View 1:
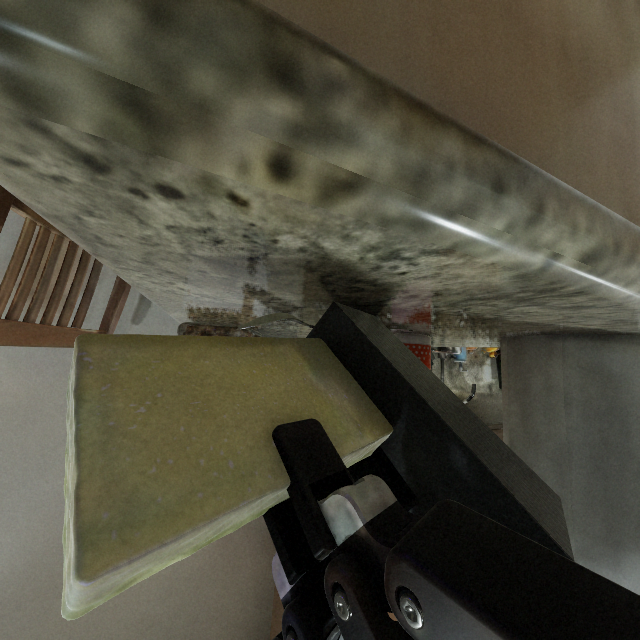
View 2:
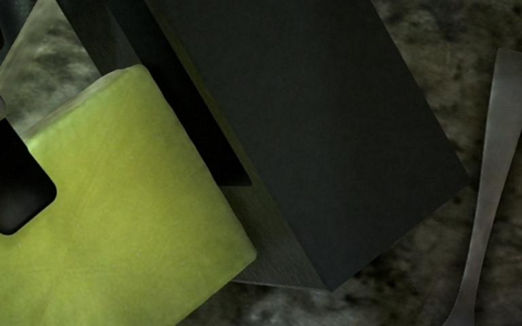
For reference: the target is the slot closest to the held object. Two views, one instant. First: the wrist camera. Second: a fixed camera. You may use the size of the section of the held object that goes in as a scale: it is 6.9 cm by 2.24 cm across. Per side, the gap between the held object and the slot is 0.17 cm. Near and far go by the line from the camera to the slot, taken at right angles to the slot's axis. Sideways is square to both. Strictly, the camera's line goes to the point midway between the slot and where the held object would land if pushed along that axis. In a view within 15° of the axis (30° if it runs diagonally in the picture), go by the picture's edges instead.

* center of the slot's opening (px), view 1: (355, 446)
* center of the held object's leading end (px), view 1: (344, 390)
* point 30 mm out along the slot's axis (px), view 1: (321, 460)
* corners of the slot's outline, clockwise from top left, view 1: (333, 380), (420, 502), (383, 529), (309, 407)
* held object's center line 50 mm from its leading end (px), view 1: (274, 404)
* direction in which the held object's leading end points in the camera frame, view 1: [0.69, 0.07, 0.72]
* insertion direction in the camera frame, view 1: [0.63, 0.16, 0.76]
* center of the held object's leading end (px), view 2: (187, 161)
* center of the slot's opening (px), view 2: (172, 81)
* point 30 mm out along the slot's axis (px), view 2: (91, 138)
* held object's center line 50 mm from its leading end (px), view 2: (63, 255)
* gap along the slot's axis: 2.2 mm
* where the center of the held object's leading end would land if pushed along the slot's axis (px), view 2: (193, 157)
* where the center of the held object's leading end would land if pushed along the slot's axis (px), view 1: (346, 390)
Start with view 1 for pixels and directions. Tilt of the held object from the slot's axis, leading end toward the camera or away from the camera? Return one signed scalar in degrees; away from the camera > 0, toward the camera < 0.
-5.5
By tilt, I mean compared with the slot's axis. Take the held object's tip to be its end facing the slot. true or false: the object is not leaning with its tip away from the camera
true
